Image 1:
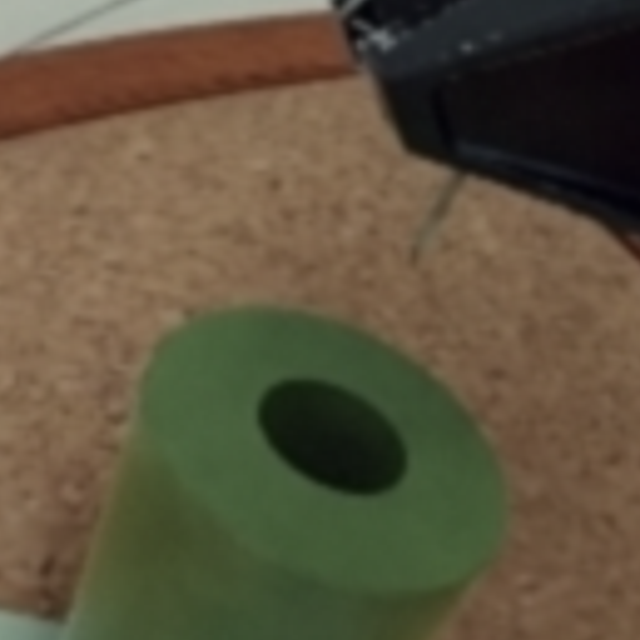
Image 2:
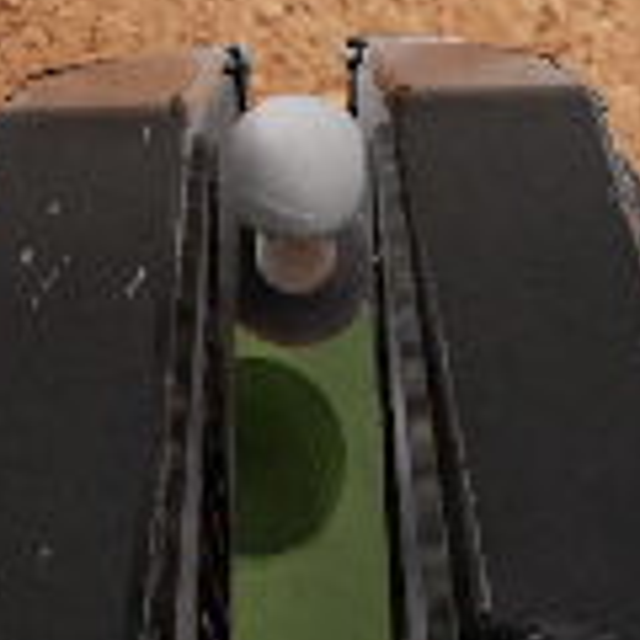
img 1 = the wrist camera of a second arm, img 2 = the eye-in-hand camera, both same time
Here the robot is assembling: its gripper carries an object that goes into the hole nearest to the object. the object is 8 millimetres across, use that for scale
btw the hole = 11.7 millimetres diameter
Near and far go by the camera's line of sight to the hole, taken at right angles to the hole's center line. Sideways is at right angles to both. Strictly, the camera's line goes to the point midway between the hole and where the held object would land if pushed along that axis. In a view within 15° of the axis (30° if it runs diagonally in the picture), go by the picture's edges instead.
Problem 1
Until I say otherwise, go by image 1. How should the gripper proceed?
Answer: Swing the object's rear end 3° left and 4° away from the camera, pivoting on its lower end. Then push it straight in.
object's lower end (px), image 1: (409, 265)
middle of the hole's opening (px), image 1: (333, 434)
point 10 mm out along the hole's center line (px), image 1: (379, 336)
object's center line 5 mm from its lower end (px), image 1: (438, 212)
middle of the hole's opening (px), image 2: (252, 453)
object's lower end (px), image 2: (292, 354)
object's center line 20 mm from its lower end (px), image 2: (296, 195)
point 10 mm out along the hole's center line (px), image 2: (267, 391)
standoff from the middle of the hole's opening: 15.9 mm
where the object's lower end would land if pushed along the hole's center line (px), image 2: (264, 457)
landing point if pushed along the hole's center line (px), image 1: (334, 428)
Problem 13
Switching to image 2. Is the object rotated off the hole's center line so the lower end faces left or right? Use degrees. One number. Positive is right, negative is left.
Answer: 5
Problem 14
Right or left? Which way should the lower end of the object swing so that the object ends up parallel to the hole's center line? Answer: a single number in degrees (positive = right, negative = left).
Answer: -5
